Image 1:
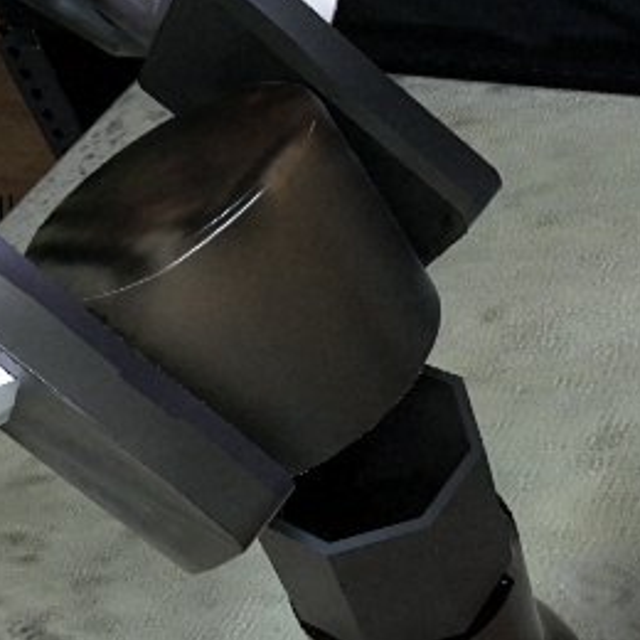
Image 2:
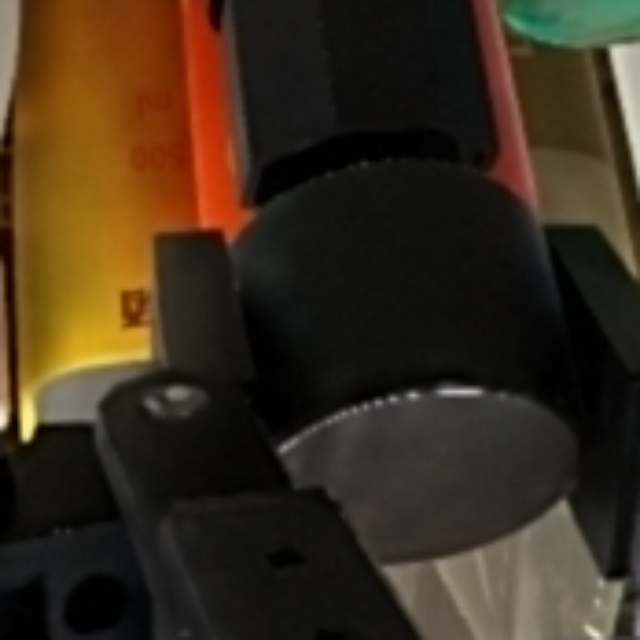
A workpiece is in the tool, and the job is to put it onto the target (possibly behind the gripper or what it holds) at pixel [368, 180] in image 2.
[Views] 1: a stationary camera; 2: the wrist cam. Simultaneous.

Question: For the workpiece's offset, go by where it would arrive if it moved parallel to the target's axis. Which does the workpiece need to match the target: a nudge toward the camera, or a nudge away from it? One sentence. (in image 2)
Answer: It needs a nudge away from the camera.
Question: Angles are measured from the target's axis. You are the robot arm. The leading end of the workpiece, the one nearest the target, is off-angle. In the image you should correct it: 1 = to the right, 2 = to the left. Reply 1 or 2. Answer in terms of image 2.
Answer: 1
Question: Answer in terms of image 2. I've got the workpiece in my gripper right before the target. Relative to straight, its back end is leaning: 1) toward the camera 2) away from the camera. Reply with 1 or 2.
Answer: 1
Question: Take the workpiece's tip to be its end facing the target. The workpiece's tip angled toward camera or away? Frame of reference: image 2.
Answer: away
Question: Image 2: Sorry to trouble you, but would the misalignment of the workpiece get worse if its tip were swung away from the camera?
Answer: Yes
